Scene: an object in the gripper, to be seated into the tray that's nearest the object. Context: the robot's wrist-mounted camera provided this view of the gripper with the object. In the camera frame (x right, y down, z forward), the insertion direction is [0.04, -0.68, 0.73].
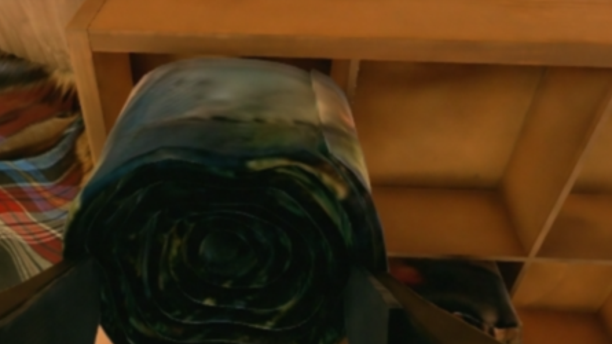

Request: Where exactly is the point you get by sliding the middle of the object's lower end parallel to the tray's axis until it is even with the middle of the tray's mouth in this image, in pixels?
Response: [238, 161]
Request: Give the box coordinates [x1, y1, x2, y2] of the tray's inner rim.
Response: [90, 49, 352, 249]
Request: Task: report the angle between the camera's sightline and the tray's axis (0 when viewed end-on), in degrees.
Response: 35
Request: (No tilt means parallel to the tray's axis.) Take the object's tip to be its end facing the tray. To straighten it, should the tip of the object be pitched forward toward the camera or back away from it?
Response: The tip should be pitched forward toward the camera.
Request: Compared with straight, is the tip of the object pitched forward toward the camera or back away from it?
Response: The tip is pitched back away from the camera.
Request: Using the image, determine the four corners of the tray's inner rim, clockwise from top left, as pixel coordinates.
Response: [90, 49], [352, 57], [322, 249], [126, 242]
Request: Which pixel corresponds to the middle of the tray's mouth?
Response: [222, 163]
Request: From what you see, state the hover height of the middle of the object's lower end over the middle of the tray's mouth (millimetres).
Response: 4.4
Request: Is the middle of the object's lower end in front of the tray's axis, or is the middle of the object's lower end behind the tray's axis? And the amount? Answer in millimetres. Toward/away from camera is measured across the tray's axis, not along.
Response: 1.7 mm in front
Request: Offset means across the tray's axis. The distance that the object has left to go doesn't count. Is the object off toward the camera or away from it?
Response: toward
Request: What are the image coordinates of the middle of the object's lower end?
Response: [238, 168]
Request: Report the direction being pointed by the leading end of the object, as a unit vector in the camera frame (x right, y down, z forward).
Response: [0.04, -0.62, 0.78]
